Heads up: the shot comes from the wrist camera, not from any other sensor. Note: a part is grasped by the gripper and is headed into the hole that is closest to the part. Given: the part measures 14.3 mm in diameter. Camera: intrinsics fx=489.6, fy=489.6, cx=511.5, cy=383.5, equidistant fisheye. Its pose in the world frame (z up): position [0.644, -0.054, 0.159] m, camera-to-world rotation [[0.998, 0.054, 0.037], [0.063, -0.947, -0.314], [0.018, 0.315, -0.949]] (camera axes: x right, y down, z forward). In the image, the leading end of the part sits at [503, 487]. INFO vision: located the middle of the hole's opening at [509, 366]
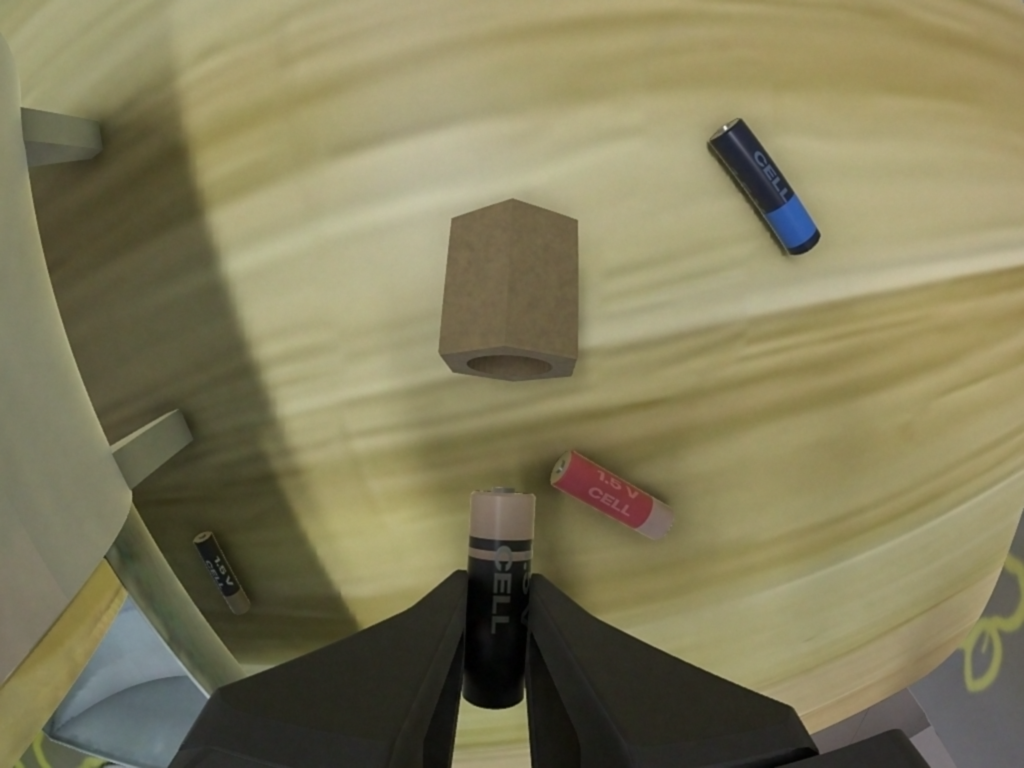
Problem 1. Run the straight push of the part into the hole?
Yes. It's lined up and straight, so push it straight in.
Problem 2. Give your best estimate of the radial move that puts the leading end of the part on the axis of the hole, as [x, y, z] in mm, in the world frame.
[0.0, 0.1, 0.2]
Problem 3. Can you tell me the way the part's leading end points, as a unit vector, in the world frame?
[0.01, 0.87, -0.49]
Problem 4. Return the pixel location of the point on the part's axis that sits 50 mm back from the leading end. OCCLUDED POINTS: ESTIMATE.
[492, 695]
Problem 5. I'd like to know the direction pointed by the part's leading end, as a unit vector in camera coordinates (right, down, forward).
[0.05, -0.98, 0.20]
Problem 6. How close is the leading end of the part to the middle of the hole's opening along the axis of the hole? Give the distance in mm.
28 mm
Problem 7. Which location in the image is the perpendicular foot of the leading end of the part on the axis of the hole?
[503, 487]
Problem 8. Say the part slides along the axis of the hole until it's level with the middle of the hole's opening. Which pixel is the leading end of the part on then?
[509, 366]
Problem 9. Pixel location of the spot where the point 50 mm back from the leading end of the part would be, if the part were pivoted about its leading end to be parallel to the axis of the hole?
[494, 696]
